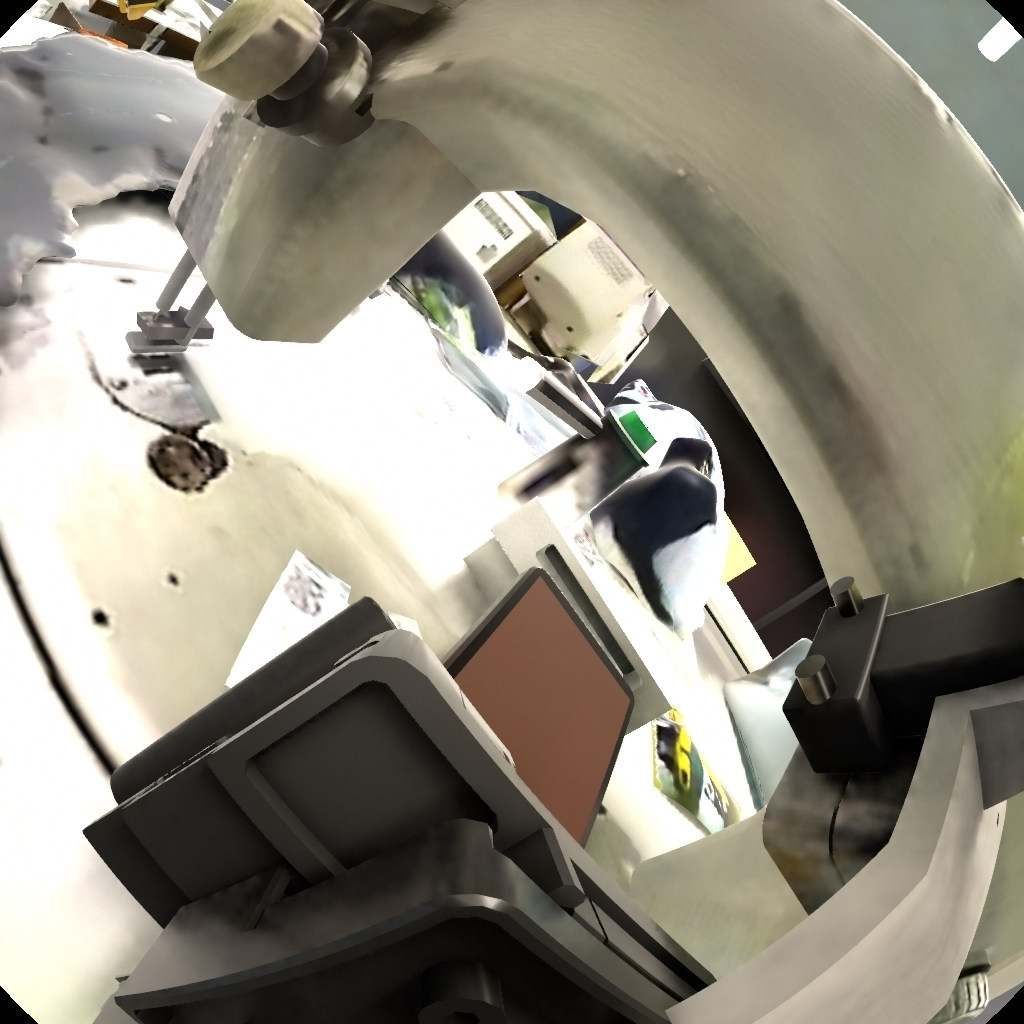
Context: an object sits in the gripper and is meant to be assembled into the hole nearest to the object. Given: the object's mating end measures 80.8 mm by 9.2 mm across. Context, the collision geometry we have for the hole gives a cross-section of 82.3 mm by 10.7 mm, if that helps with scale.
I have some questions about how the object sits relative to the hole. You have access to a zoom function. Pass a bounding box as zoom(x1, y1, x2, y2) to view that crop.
zoom(420, 480, 730, 790)
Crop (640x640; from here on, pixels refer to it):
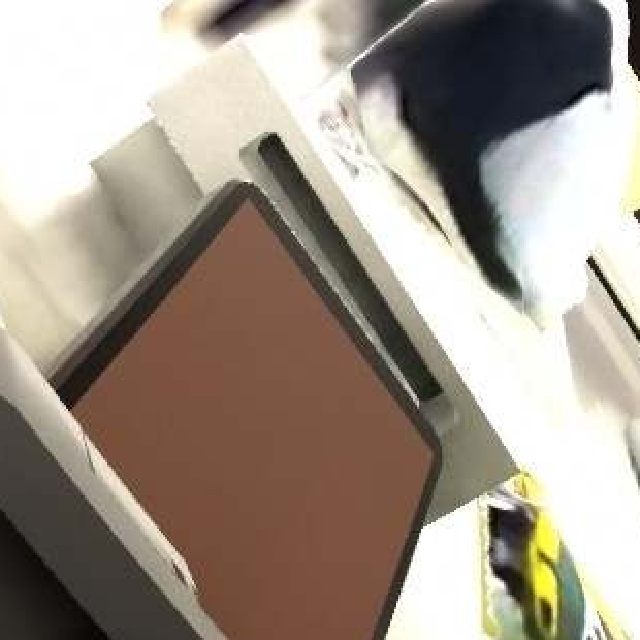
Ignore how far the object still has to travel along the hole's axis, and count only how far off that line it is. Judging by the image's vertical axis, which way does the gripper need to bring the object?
Up
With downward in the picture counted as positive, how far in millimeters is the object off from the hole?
+4.4 mm
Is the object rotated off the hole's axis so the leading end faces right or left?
right
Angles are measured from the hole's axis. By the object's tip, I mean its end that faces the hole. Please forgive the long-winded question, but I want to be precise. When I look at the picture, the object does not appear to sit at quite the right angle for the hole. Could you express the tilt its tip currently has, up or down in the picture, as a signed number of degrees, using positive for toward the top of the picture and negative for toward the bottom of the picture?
+19.5°
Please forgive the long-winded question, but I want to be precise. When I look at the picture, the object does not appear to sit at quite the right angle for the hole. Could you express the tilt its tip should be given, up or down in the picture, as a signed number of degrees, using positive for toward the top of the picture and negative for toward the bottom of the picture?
-19.5°
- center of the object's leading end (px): (339, 321)
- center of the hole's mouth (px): (350, 289)
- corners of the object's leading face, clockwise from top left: (225, 195), (257, 176), (444, 436), (411, 449)
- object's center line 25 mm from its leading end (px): (304, 387)
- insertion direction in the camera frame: [0.21, 0.03, 0.98]
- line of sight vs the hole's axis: 11.4 deg
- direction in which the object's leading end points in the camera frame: [0.39, -0.31, 0.87]
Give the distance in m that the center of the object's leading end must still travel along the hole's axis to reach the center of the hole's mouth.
Can't tell exactly when looking along the axis: about 0.0080 to 0.0320 m. A look from the side would settle it.
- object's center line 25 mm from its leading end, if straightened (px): (330, 350)
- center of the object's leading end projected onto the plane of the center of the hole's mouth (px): (342, 308)
